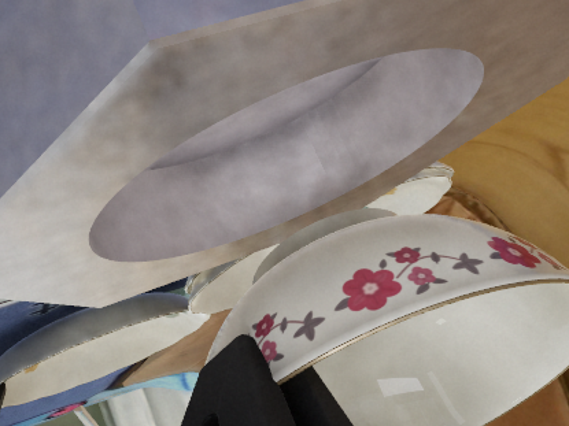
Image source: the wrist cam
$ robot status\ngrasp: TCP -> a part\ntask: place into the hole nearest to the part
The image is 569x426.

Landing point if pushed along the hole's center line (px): [303, 203]

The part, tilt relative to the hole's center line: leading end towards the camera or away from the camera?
Away
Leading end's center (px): [329, 260]
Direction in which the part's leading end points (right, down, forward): [-0.33, -0.77, 0.54]

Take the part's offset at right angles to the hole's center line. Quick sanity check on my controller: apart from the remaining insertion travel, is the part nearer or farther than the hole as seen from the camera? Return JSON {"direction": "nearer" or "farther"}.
{"direction": "farther"}
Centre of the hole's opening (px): [288, 170]
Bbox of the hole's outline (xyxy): [89, 49, 483, 262]
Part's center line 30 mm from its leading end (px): [385, 374]
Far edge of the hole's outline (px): [307, 212]
